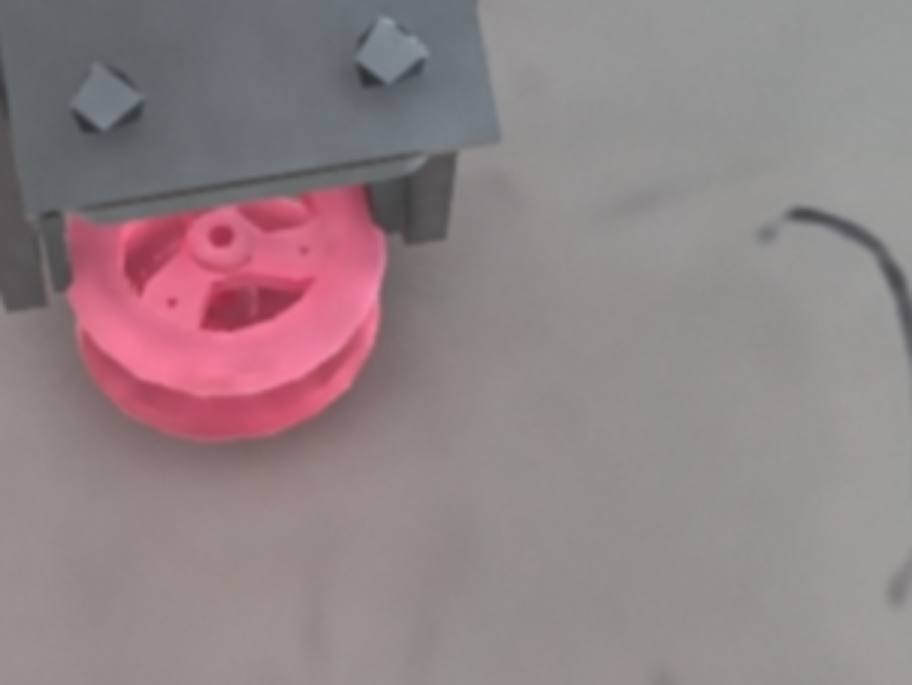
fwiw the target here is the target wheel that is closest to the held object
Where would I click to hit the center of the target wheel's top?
x=224, y=296
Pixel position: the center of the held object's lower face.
x=224, y=265
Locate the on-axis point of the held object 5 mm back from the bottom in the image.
x=221, y=236
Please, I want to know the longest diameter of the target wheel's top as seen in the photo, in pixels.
296 px
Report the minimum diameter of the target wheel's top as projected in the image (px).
227 px
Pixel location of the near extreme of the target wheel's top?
x=241, y=415
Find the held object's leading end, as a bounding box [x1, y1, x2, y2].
[70, 138, 381, 402]
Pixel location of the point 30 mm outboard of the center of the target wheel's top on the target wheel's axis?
x=194, y=88
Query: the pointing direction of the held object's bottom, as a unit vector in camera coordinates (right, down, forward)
[0.08, 0.60, 0.79]
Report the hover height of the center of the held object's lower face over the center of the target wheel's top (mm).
10.7 mm
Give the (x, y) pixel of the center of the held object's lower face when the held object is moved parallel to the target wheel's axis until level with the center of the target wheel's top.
x=234, y=335
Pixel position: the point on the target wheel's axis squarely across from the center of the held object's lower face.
x=214, y=226
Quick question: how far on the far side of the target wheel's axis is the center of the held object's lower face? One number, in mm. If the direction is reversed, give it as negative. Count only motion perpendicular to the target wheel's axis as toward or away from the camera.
-5.1
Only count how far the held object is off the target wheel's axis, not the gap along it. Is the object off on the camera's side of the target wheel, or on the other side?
the camera's side
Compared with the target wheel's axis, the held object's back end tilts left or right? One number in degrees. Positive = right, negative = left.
0.7
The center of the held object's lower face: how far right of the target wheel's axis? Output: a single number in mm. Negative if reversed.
0.5
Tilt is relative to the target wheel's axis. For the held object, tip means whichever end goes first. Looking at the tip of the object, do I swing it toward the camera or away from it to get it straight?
Toward
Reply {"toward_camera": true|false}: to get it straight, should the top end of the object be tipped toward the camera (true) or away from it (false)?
{"toward_camera": false}
